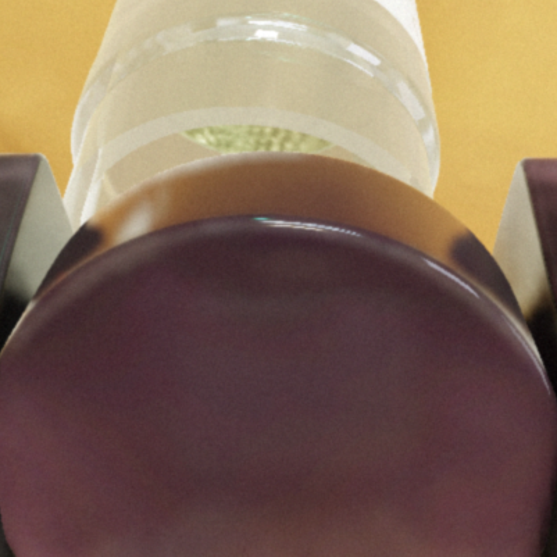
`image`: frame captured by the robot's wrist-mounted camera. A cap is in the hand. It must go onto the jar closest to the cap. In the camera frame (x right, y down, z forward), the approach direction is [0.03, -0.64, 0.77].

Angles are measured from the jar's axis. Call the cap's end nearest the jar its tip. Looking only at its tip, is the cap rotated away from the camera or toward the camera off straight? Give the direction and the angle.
Away from the camera, 20.3°

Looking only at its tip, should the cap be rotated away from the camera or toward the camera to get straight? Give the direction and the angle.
Toward the camera, 20.3°

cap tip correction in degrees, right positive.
-1.7

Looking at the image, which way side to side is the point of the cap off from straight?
Right

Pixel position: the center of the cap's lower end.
[276, 379]

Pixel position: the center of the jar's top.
[248, 251]

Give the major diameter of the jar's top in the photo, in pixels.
382

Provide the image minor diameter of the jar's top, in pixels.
253

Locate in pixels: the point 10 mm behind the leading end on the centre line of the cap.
[270, 464]

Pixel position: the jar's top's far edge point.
[244, 359]

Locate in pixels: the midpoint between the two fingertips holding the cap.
[282, 203]

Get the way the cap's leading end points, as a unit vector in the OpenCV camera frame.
[0.04, -0.33, 0.94]

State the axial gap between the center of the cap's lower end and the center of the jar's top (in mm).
14.3

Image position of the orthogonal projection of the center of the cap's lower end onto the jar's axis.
[238, 376]

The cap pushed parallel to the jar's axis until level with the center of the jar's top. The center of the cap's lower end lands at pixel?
[281, 255]
